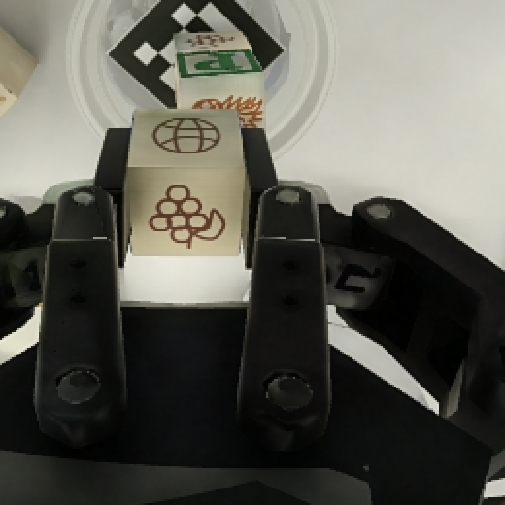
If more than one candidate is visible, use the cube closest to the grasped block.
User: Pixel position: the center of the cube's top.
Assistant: (223, 114)
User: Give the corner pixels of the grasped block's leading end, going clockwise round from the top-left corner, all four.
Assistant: (133, 107), (238, 107), (232, 191), (137, 191)
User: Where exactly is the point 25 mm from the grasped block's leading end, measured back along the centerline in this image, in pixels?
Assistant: (185, 204)
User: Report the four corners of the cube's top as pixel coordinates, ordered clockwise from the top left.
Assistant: (177, 77), (265, 70), (266, 150), (183, 157)
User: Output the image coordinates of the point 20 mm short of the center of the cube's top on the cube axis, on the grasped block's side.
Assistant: (231, 138)
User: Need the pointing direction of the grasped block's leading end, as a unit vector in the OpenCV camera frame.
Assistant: [0.01, -0.55, 0.84]
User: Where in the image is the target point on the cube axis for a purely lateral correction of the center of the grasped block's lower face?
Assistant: (237, 155)
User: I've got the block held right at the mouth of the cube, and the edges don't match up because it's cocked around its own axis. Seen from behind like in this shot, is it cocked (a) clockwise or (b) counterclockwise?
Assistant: a
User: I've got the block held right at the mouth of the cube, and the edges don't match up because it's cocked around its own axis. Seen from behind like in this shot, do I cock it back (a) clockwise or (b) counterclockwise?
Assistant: b
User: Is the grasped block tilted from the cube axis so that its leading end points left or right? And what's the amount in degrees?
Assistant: right, 5 degrees
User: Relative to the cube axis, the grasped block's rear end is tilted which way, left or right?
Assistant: left
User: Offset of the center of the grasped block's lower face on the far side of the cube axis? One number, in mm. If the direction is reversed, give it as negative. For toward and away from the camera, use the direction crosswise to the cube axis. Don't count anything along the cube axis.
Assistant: -5
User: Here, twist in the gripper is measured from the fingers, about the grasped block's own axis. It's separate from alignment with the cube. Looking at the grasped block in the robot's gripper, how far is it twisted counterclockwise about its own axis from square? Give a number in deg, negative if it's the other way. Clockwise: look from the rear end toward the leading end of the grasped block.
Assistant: 0
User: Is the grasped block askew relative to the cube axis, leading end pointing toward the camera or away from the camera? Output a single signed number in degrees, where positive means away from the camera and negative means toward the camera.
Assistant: -7
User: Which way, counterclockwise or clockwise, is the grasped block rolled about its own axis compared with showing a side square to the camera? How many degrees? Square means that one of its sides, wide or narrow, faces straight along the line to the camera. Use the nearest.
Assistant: clockwise, 1 degree
